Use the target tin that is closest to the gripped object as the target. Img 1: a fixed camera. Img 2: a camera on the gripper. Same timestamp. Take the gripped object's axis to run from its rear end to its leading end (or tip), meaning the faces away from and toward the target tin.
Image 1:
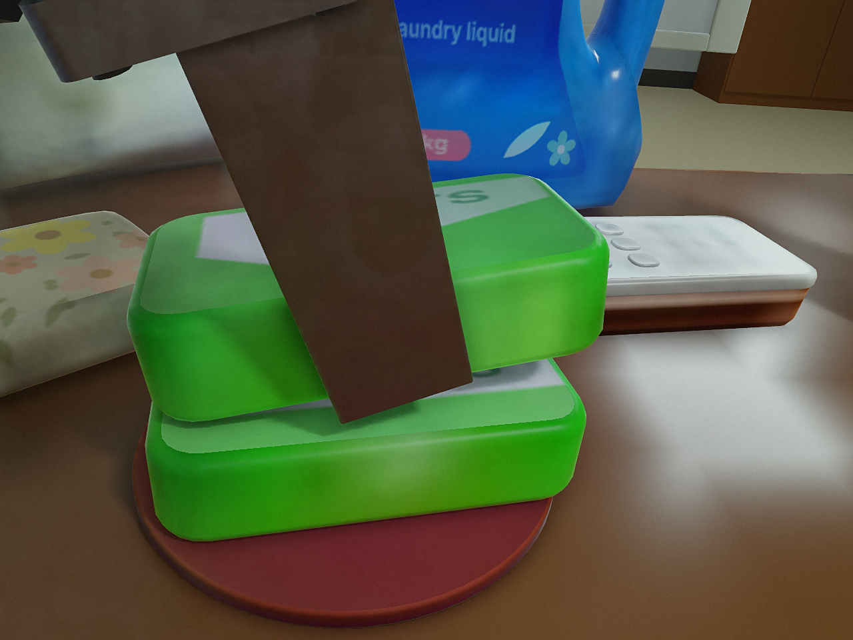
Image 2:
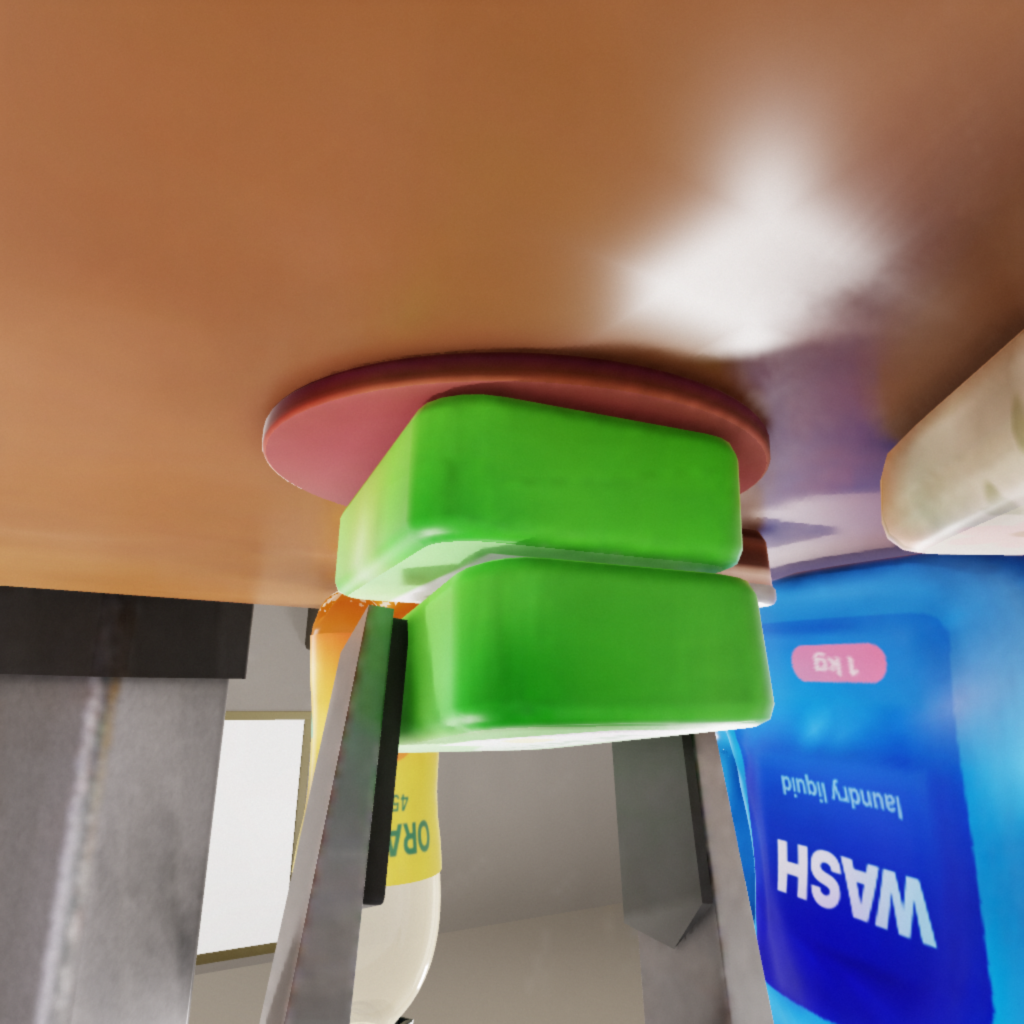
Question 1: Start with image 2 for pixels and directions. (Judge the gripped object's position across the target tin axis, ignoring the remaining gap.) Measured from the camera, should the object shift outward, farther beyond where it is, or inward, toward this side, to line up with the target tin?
Inward
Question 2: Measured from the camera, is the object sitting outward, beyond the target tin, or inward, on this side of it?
Outward
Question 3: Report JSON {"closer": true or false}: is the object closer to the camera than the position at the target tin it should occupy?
{"closer": false}
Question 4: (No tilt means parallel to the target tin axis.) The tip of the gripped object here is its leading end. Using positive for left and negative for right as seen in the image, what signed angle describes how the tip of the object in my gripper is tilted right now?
3.4°
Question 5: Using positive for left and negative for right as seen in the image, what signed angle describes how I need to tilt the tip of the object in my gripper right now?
-3.4°
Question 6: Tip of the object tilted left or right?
Left
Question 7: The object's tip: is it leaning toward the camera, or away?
away
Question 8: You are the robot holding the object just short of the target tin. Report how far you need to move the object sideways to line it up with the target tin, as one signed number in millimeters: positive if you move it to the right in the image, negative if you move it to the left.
-3.6 mm
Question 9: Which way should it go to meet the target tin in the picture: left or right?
Left
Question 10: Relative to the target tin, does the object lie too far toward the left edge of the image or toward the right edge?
It lies too far toward the right edge.
